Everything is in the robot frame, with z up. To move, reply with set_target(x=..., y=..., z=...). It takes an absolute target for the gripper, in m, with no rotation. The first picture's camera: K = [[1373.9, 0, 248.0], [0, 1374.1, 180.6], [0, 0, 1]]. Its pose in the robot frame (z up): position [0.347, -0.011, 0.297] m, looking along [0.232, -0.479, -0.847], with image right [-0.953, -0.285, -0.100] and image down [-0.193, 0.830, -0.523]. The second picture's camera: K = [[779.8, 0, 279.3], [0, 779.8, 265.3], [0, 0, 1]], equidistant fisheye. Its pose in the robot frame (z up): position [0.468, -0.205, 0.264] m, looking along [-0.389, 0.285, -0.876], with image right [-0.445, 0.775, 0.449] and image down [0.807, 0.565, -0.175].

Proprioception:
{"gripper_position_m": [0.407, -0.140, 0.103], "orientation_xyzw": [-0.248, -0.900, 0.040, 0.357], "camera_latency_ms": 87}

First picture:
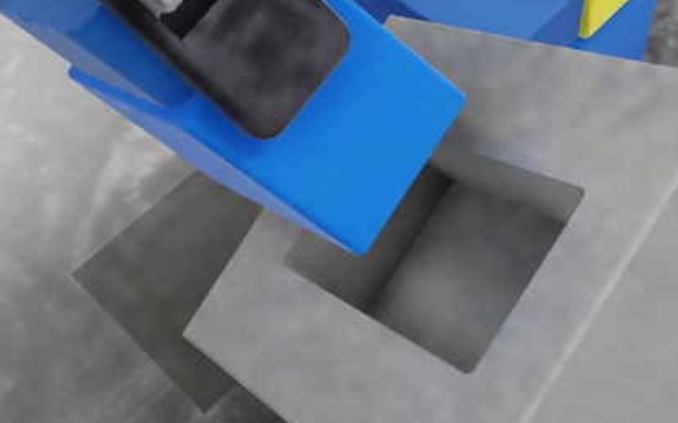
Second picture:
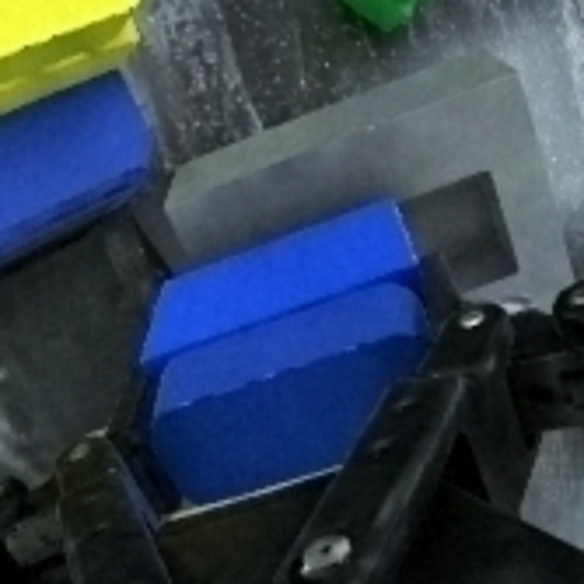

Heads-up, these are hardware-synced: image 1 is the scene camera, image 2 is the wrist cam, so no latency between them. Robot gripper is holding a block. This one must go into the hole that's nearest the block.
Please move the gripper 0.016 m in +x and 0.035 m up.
set_target(x=0.423, y=-0.140, z=0.138)
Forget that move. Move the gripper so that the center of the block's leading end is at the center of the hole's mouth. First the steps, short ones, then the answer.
Now at [0.407, -0.140, 0.103]
Move by [-0.020, 0.018, 0.007]
x: 0.407 - 0.020 = 0.387
y: -0.140 + 0.018 = -0.122
z: 0.103 + 0.007 = 0.110
=> set_target(x=0.387, y=-0.122, z=0.110)
